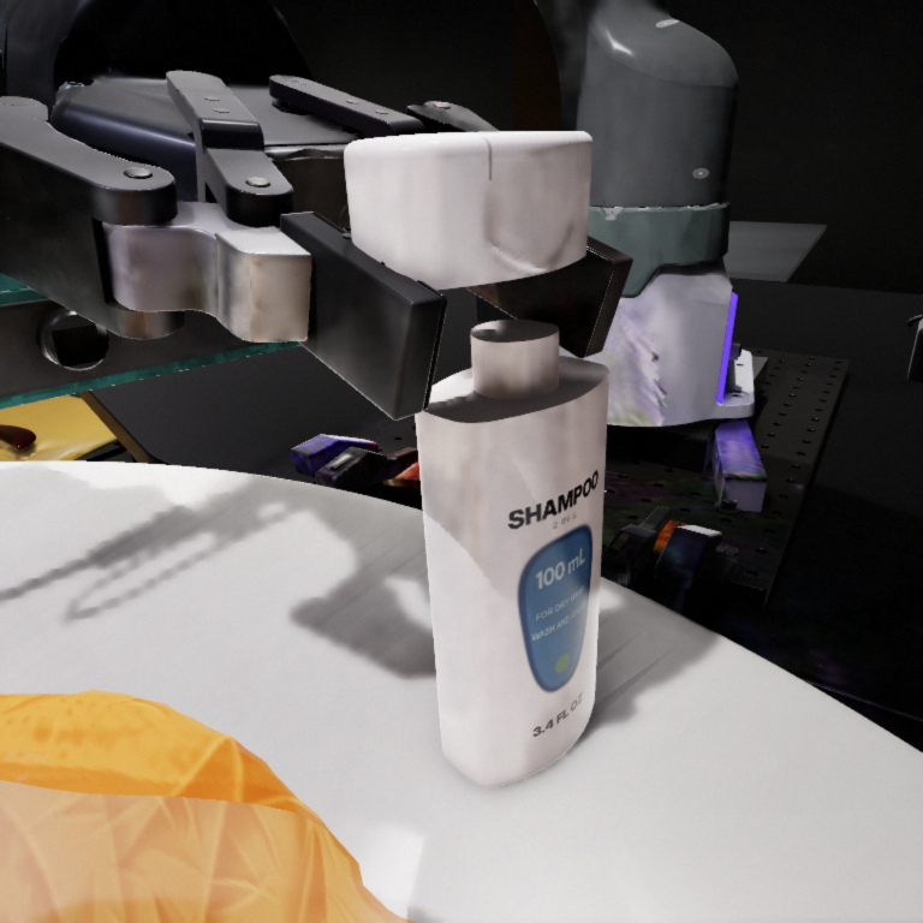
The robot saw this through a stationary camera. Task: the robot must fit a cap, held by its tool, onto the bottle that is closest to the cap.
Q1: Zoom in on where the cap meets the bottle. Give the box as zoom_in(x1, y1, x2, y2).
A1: zoom_in(300, 30, 620, 350)
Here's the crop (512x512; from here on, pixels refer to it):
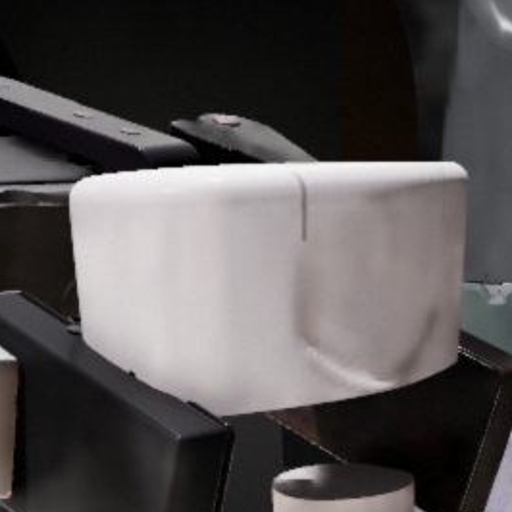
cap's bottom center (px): (282, 375)
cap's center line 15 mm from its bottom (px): (279, 233)
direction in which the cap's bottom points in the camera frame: [0.02, 0.89, 0.45]
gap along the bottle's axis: 14.7 mm
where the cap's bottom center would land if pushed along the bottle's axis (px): (287, 501)
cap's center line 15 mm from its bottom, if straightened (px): (276, 232)
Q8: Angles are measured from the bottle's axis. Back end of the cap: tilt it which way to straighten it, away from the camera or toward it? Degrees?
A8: Away from the camera, 2°
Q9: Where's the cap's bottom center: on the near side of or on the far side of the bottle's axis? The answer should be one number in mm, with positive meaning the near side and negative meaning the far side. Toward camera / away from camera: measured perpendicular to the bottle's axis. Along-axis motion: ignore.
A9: 9.6
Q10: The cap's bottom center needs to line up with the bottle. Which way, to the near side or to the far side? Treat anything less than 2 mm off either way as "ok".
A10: far side
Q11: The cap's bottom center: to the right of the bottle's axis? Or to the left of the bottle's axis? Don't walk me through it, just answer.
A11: left
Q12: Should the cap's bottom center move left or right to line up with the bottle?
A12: right
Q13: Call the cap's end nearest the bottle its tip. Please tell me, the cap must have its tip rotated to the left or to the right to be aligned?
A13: To the right.
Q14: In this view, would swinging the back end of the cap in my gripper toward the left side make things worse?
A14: No
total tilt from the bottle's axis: 3 degrees
